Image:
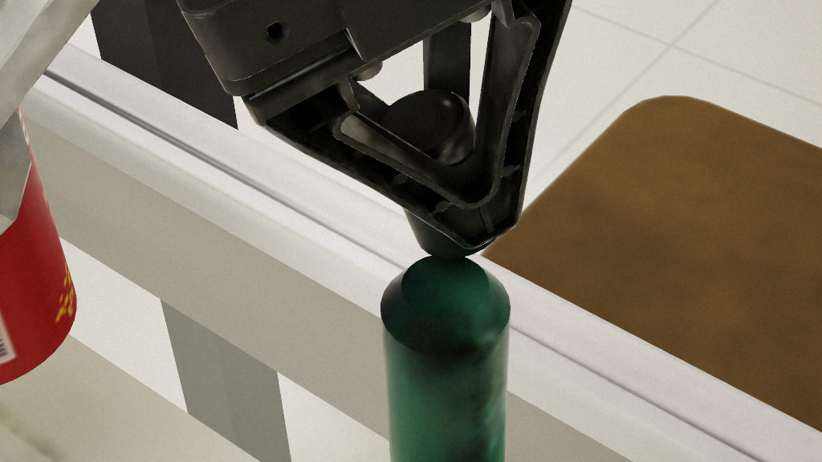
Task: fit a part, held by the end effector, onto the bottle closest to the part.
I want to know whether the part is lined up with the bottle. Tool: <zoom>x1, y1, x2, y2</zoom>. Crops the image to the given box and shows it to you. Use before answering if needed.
<zoom>350, 70, 650, 370</zoom>
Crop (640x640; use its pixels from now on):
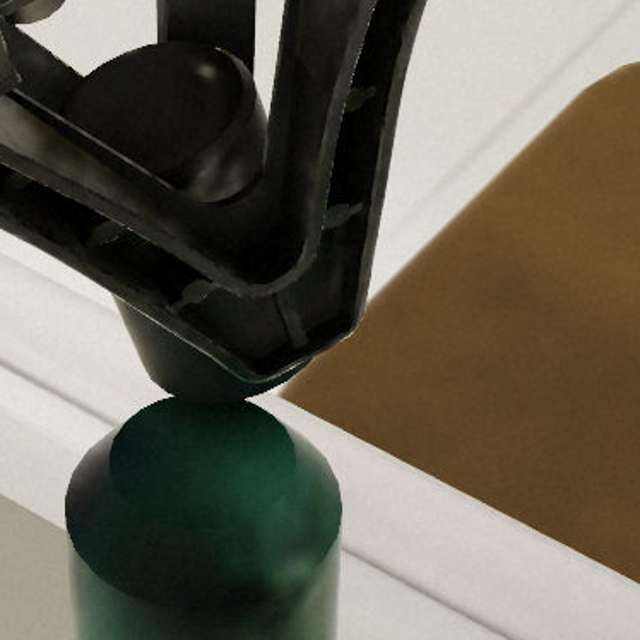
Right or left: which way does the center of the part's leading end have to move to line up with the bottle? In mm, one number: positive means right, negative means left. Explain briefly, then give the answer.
Lower end at [235, 326], bottle at [202, 459]
Gap along the axis ≈ 3.7 mm
Pushed straight on, it lands at [235, 351]
Its miss has a component of 33.9 px right
Scale that way ≈ 9.73 px/mm
Offset = 33.9 / 9.73 = 3.5 mm
So: -3.5
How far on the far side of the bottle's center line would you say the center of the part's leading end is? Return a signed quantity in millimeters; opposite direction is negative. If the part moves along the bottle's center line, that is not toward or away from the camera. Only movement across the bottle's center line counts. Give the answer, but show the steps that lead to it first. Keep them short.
Lower end at [235, 326], bottle at [202, 459]
Gap along the axis ≈ 3.7 mm
Pushed straight on, it lands at [235, 351]
Its miss has a component of 107.7 px to the far side
Scale that way ≈ 6.99 px/mm
Offset = 107.7 / 6.99 = 15.4 mm
So: 15.4
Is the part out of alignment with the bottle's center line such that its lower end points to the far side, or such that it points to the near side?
Far side
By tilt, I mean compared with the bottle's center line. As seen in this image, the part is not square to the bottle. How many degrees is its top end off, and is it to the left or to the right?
16 degrees, to the left
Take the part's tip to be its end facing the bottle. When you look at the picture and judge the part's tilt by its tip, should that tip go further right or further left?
The tip should go further left.
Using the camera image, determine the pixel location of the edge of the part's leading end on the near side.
[237, 401]
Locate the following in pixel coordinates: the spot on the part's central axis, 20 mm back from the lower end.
[181, 191]
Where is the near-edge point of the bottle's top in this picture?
[202, 535]
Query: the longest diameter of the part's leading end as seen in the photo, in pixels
202
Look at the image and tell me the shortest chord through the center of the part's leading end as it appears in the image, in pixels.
140
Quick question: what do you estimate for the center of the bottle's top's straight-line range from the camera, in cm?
28.1 cm
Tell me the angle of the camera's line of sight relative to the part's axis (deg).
46
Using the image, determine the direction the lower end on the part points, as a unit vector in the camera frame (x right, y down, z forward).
[0.29, 0.66, 0.69]
